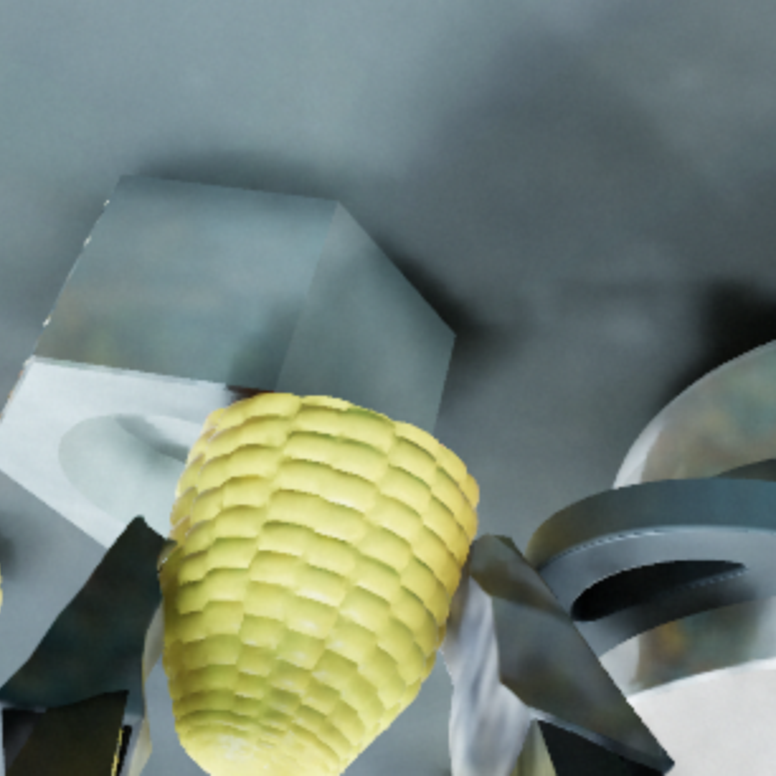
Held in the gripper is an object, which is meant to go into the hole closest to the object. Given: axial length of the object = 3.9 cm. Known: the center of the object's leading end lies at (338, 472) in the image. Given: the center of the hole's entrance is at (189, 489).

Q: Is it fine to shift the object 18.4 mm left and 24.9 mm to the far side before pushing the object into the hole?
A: Yes. It's already straight, so go ahead.
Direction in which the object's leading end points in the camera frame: [0.19, -0.75, 0.64]
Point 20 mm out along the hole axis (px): (141, 620)
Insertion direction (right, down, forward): [0.19, -0.74, 0.64]
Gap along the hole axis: 3.9 mm
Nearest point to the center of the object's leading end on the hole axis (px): (180, 514)
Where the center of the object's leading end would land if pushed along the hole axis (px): (346, 446)
